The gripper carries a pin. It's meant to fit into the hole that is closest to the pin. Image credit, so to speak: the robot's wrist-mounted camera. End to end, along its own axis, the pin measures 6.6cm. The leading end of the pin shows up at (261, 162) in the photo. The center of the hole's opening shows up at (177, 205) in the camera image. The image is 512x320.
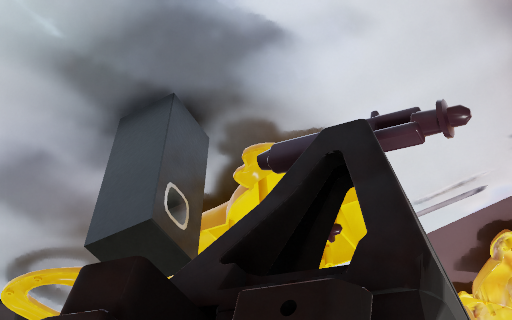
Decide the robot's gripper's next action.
Tilt the pin's tail end 8° up in the image and 11° away from the camera, pivoting on its leading end. Move the pin 2.5 mm down in the image and 3.5 mm away from the camera. Then guide it straight in.
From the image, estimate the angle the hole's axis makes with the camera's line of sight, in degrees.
63
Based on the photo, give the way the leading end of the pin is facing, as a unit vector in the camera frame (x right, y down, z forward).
[-0.85, 0.20, 0.49]
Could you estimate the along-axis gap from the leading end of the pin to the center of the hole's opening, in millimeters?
35.5
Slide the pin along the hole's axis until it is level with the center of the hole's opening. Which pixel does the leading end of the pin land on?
(169, 200)
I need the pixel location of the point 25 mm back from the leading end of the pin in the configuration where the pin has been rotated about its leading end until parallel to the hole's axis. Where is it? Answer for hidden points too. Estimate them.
(332, 132)
